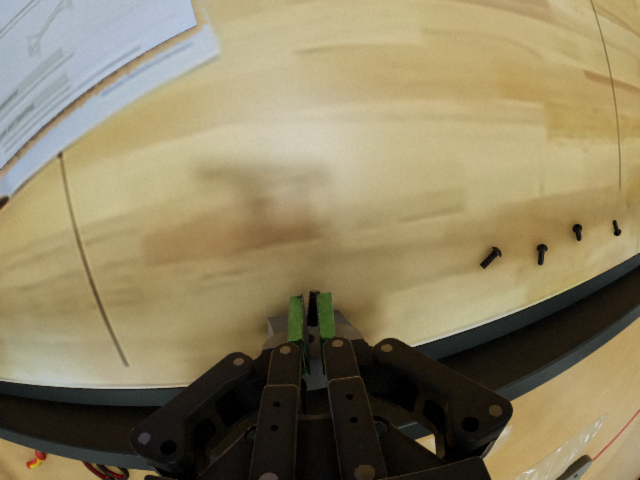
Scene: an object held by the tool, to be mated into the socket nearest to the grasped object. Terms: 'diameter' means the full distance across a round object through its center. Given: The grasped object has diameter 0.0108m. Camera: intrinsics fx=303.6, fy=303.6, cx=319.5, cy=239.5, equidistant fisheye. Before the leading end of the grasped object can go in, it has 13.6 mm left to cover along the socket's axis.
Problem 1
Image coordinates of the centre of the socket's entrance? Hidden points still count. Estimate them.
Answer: (304, 338)

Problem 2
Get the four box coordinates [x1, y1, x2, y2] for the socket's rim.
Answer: [293, 332, 314, 344]

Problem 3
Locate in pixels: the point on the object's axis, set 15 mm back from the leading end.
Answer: (314, 298)

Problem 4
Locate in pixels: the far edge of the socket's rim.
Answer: (304, 332)

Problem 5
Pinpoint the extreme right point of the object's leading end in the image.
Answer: (320, 325)

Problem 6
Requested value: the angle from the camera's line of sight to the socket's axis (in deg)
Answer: 57 degrees

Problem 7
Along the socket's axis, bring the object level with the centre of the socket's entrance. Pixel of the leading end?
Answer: (311, 345)

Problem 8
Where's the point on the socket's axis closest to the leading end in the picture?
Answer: (304, 318)

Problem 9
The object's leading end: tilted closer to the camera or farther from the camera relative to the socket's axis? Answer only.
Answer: closer

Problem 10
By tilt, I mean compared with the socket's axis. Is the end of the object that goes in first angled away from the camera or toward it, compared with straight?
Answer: toward

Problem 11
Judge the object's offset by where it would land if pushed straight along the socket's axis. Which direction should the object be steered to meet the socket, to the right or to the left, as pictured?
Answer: It should be steered to the left.

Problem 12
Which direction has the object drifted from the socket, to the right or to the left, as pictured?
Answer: It has drifted to the right.

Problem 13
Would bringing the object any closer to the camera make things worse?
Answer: Yes

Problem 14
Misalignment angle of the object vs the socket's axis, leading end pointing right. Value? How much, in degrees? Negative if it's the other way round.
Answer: -2
